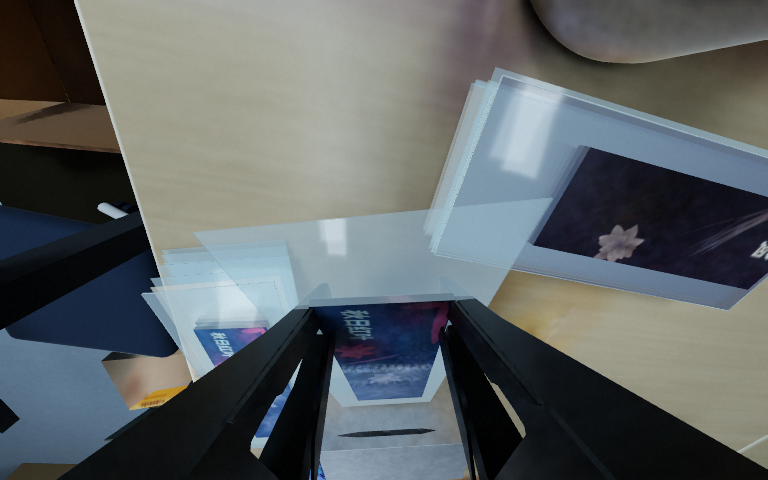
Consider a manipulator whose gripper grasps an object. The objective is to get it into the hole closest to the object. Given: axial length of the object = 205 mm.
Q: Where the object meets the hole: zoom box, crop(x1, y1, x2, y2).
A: crop(170, 40, 610, 480)
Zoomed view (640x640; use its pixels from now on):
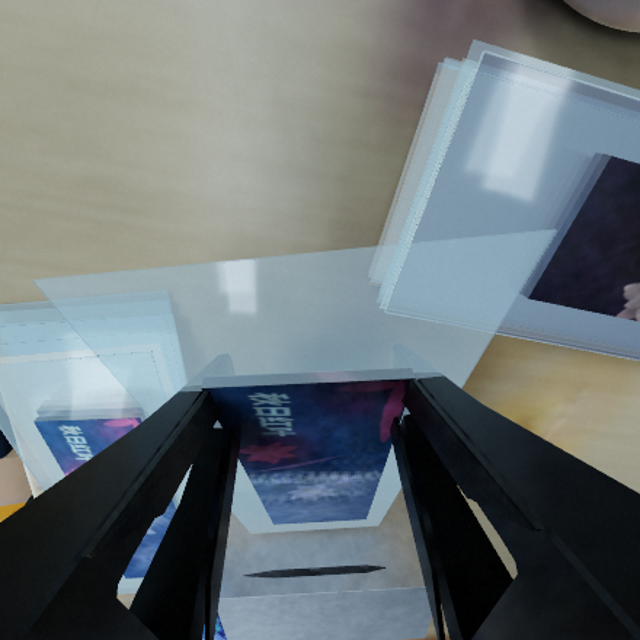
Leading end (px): (314, 529)
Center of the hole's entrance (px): (314, 571)
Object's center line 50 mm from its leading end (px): (313, 508)
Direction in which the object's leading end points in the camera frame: [0.02, 0.71, 0.70]
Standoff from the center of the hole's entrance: 1.5 mm
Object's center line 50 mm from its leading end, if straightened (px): (312, 474)
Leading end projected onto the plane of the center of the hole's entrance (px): (314, 531)
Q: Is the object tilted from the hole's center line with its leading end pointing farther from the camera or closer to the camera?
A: Farther
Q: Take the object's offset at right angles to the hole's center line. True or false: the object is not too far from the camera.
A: False
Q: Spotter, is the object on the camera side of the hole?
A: No
